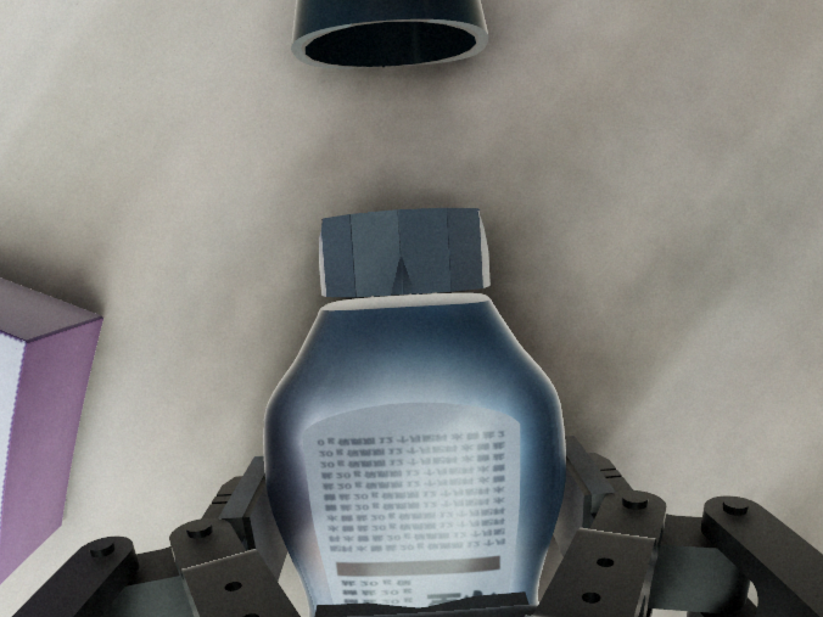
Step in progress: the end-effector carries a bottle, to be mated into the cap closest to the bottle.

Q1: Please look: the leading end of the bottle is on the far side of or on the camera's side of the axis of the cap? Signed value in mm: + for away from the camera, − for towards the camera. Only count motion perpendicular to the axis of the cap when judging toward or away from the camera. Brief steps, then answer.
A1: Leading end at x=400, y=214, cap at x=390, y=46
Gap along the axis ≈ 35.8 mm
Pushed straight in, it lands at x=390, y=48
Its miss has a component of 2.5 px away from the camera
Scale that way ≈ 1.25 px/mm
Offset = 2.5 / 1.25 = 2.0 mm
=> +2.0

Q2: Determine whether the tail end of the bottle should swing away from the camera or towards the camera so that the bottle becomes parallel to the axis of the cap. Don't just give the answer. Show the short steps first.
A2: Leading end at x=400, y=214
50 mm back along its center line: x=414, y=444
If it were straight, that would be at x=413, y=440
The difference has a component of 4.4 px towards the camera
At about 1.57 px/mm, that's 4.4 / 1.57 = 2.8 mm
Its tail end leans asin(2.8 / 50) = 3° that way, so its leading end points away from the camera
=> away
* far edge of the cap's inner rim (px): x=391, y=66
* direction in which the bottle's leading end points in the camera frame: [-0.06, -0.95, -0.30]
